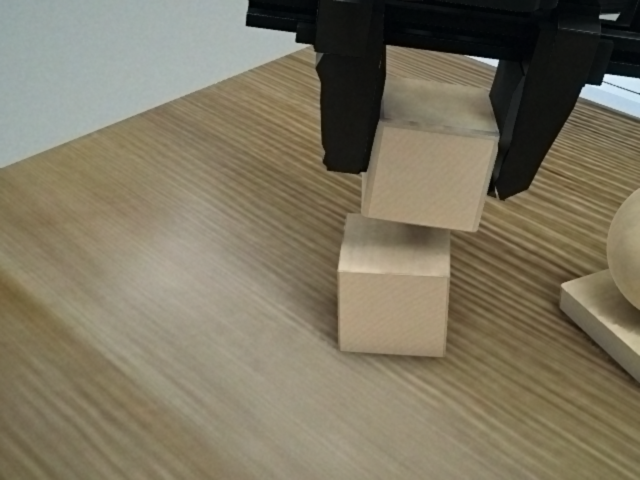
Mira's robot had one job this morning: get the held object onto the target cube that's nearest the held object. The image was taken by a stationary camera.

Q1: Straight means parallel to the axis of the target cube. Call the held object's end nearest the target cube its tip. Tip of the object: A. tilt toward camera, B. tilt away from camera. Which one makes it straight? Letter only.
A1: B

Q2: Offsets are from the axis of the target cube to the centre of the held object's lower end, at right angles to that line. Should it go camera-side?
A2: Yes.

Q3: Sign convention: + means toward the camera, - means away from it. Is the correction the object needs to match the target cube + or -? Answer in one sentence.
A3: The correction is +.

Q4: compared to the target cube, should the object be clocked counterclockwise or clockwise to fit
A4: clockwise

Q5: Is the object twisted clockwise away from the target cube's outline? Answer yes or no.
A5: No

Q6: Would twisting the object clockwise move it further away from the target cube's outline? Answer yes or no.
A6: No

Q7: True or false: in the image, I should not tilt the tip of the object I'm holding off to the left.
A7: True

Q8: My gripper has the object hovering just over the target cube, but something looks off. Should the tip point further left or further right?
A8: Further right.

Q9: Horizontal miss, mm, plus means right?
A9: 5.4 mm
